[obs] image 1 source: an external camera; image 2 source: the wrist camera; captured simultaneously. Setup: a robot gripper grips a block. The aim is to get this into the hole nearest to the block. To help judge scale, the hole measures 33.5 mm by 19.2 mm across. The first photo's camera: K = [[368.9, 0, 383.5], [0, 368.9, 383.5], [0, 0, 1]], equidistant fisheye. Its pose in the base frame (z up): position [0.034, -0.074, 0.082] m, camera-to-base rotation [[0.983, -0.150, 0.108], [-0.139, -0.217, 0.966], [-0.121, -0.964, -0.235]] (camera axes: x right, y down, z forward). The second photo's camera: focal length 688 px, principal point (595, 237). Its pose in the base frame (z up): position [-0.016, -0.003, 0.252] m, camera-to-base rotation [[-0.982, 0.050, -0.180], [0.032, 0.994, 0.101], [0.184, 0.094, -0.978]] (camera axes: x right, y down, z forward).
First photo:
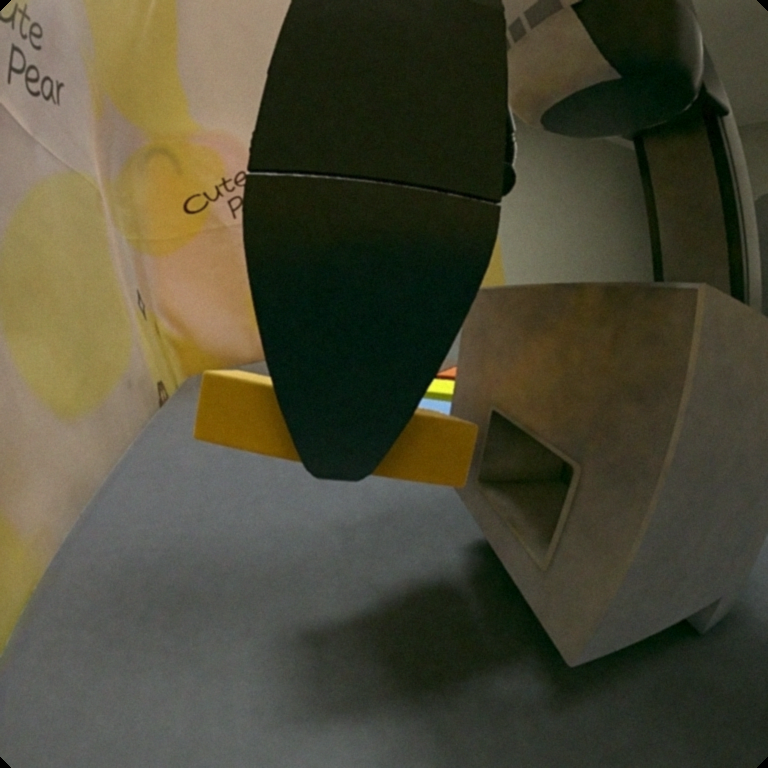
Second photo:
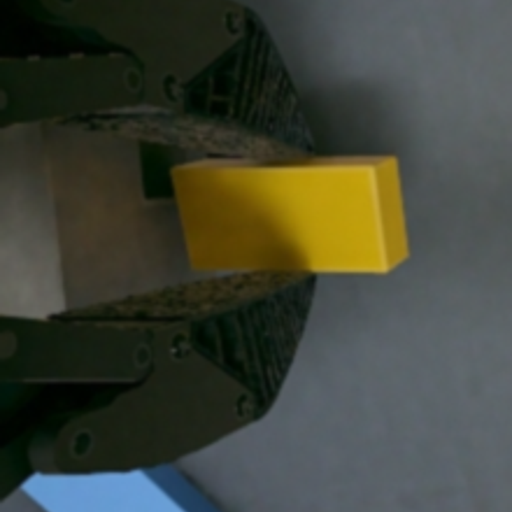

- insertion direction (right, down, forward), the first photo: [0.98, 0.08, 0.16]
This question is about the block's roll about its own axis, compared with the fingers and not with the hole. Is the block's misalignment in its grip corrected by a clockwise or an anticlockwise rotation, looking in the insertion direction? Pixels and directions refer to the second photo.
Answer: Clockwise
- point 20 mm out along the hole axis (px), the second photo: (234, 134)
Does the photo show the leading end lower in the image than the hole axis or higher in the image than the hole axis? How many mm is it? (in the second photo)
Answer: lower, 21.2 mm
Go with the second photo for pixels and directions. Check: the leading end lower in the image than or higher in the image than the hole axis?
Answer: lower
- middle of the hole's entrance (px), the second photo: (162, 137)
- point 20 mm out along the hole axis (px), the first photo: (421, 477)
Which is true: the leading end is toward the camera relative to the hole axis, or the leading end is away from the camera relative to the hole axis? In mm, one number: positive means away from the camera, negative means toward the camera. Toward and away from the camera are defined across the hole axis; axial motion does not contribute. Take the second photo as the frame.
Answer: 1.4
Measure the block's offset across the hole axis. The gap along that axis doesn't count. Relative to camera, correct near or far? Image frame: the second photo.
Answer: Near
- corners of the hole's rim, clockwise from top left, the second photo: (131, 69), (180, 79), (190, 197), (144, 200)
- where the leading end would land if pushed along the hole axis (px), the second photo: (173, 214)
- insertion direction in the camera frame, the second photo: [-1.00, 0.02, 0.05]
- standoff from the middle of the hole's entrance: 7.1 mm
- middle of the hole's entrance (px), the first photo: (515, 477)
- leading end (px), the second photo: (198, 213)
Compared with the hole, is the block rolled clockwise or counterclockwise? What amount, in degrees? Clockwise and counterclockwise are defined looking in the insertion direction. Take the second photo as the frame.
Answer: counterclockwise, 11 degrees
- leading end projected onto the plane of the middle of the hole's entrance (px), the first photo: (477, 445)
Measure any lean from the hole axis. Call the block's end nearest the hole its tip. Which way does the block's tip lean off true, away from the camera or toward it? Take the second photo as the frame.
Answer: Away
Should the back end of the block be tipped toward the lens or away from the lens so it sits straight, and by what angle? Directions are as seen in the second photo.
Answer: Away from the lens, 7°
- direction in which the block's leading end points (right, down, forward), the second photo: [-0.99, -0.01, 0.17]
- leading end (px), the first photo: (450, 444)
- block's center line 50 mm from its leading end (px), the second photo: (366, 213)
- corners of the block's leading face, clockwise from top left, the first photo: (439, 410), (480, 425), (465, 489), (428, 459)
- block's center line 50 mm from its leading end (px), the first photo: (246, 406)
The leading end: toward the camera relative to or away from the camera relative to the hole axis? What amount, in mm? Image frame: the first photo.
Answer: away, 20.1 mm
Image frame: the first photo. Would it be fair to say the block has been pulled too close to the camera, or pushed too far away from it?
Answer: pushed
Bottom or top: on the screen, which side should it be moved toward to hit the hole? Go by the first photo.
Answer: bottom
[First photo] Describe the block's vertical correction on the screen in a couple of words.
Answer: Move it down
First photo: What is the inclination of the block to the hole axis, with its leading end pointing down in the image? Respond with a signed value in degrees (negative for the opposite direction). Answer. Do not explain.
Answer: 7
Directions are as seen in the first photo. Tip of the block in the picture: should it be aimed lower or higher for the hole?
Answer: higher
